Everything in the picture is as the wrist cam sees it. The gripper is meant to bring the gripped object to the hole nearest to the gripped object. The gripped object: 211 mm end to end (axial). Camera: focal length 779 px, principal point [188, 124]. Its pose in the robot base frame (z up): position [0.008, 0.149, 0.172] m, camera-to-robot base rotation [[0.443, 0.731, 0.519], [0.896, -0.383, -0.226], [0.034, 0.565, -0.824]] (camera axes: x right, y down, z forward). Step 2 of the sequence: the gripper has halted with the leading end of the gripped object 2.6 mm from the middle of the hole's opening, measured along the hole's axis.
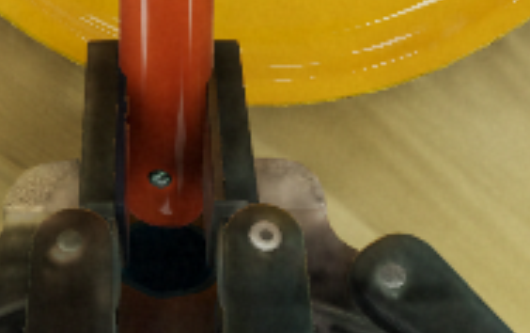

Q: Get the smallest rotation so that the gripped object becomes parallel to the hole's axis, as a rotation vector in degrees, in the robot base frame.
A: [5, 9, 1]

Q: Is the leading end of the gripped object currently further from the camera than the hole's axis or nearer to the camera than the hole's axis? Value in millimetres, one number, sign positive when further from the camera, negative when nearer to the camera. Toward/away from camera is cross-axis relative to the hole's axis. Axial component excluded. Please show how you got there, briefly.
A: Leading end at [165, 218], hole at [166, 256]
Gap along the axis ≈ 2.6 mm
Pushed straight in, it lands at [165, 224]
Its miss has a component of 31.3 px further from the camera
Scale that way ≈ 4.04 px/mm
Offset = 31.3 / 4.04 = 7.7 mm
Answer: 7.7

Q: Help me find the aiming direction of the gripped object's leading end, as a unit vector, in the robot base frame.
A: [0.89, -0.46, -0.07]

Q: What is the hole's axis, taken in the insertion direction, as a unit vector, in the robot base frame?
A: [0.87, -0.43, -0.24]

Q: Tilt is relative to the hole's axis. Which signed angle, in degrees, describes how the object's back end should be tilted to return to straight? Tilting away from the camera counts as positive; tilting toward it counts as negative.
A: -10°

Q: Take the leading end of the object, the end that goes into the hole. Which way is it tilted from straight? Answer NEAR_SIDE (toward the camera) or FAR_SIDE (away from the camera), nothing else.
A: NEAR_SIDE
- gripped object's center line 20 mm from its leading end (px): [165, 144]
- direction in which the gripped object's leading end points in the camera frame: [-0.02, 0.78, 0.62]
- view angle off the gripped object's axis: 45°
